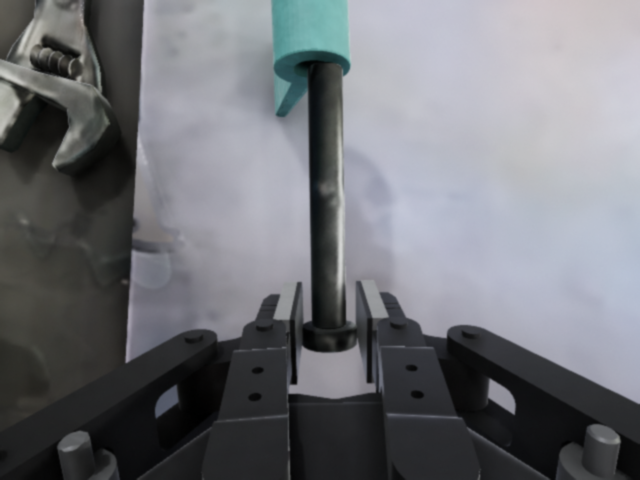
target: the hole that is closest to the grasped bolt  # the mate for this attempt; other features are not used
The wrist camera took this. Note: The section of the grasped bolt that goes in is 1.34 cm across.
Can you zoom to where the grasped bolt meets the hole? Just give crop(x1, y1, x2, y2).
crop(200, 0, 410, 210)
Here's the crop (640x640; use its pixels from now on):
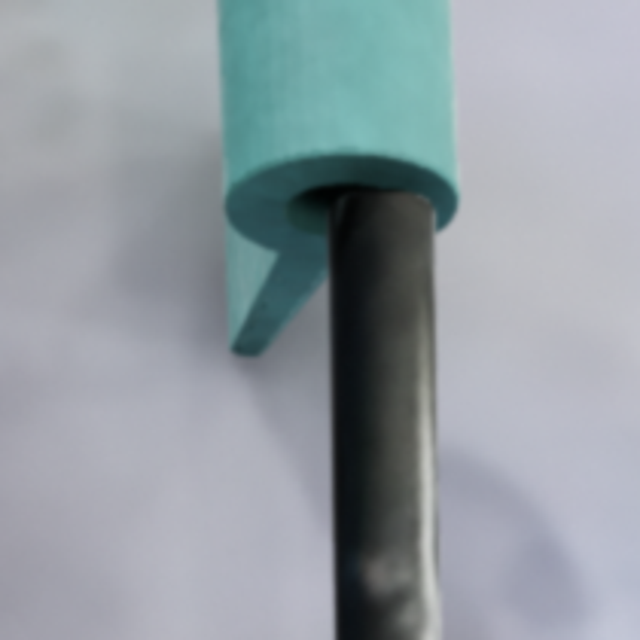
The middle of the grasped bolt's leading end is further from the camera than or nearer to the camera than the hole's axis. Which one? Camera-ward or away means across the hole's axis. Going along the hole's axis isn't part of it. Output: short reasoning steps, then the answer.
Leading end at [380, 207], hole at [342, 211]
Gap along the axis ≈ 1.6 mm
Pushed straight in, it lands at [380, 195]
Its miss has a component of 14.4 px nearer to the camera
Scale that way ≈ 3.64 px/mm
Offset = 14.4 / 3.64 = 4.0 mm
Final answer: nearer
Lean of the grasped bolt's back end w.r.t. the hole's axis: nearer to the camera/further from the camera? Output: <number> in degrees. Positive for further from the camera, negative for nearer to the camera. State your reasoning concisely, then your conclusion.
If it were straight, the grasped bolt would be seen about 65° from end-on
It's seen about 70° from end-on
Its back end leans 70 - 65 = 5° further from the camera, so its leading end points nearer to the camera
Final answer: 5
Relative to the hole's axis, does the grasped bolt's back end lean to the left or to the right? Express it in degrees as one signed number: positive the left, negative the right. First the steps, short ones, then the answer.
Leading end at [380, 207]
50 mm back along its center line: [387, 612]
If it were straight, that would be at [397, 609]
The difference has a component of 9.5 px to the left
At about 8.05 px/mm, that's 9.5 / 8.05 = 1.2 mm
Its back end leans asin(1.2 / 50) = 1° that way, so its leading end points to the right
Final answer: 1
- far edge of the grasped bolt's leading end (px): [380, 227]
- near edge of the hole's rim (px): [340, 183]
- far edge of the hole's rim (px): [344, 237]
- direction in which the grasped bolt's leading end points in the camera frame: [-0.02, -1.00, -0.05]
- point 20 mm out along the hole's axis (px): [348, 367]
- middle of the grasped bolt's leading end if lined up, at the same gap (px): [343, 223]
